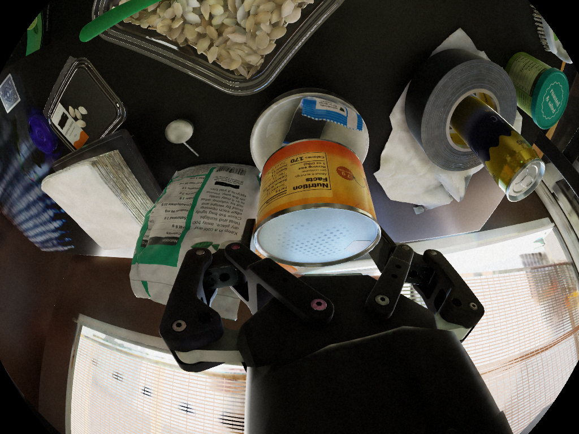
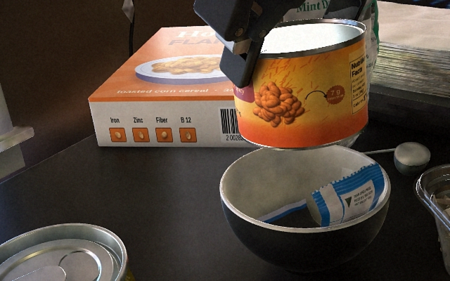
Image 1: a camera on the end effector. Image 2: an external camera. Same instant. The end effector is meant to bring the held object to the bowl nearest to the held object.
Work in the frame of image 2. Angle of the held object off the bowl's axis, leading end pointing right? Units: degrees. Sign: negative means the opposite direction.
4

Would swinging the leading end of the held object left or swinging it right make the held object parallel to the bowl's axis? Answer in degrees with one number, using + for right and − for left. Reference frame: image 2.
-4

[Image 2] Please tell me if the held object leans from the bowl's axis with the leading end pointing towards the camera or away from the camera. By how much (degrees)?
3 degrees towards

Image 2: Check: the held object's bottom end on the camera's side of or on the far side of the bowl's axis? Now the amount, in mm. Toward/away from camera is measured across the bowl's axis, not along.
1 mm to the far side

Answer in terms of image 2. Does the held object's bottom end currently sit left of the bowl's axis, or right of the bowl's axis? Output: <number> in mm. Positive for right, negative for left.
0
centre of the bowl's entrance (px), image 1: [310, 149]
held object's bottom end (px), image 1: [313, 179]
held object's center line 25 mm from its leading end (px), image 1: [314, 203]
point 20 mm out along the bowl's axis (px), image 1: [311, 162]
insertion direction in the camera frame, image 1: [0.00, -0.78, 0.62]
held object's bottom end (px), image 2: [302, 123]
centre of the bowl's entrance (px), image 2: [303, 179]
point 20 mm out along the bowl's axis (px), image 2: [302, 154]
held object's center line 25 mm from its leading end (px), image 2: [299, 87]
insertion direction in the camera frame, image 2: [0.08, 0.89, 0.45]
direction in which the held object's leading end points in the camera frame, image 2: [0.14, 0.91, 0.39]
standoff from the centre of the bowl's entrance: 43 mm
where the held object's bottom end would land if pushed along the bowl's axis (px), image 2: [303, 179]
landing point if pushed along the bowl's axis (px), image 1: [309, 150]

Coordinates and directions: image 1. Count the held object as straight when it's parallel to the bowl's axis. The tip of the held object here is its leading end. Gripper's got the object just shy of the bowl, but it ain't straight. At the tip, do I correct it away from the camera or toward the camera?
Away

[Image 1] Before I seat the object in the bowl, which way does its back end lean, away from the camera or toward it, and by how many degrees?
Away from the camera, by 5 degrees.
